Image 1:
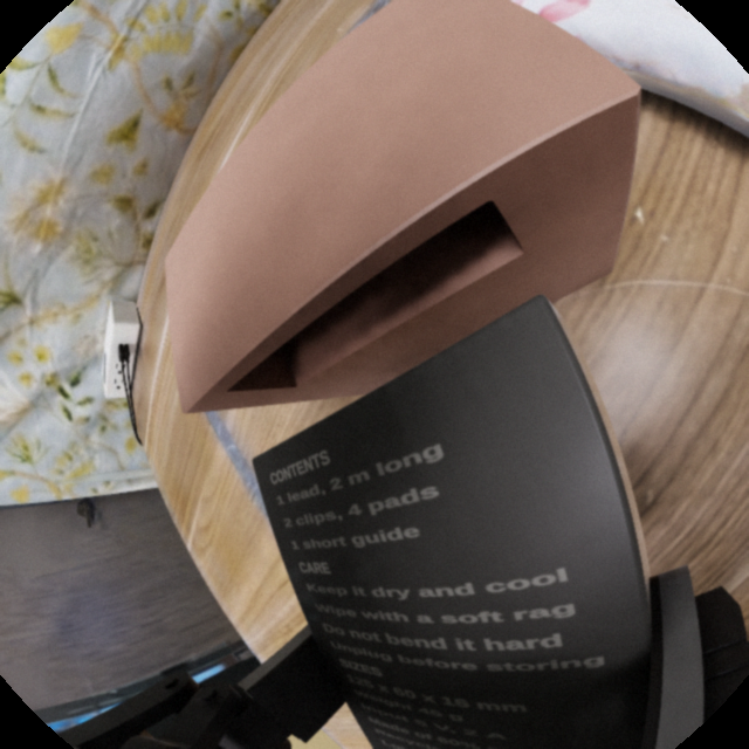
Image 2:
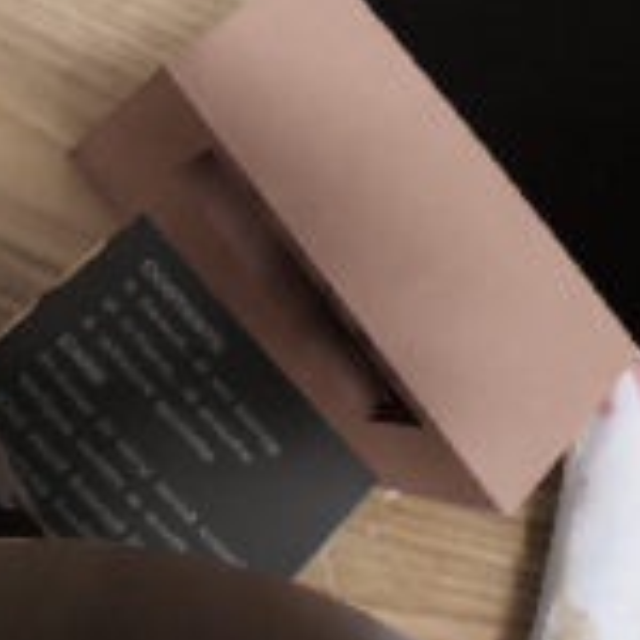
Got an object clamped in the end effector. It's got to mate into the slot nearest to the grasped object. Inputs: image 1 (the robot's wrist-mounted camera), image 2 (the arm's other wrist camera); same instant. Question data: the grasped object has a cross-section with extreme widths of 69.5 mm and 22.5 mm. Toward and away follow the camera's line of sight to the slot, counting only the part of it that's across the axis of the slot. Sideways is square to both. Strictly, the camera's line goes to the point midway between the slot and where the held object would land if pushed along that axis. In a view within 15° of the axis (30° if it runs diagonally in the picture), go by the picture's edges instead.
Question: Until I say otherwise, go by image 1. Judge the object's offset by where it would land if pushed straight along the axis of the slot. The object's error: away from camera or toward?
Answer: Toward the camera.
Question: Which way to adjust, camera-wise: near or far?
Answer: Far.
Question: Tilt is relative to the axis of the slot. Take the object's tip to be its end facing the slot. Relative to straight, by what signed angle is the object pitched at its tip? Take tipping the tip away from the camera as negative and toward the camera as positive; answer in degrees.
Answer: -4°
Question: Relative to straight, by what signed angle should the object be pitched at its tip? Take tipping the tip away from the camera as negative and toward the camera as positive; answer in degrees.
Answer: +4°
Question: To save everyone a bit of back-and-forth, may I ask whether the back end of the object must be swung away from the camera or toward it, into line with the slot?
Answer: Away
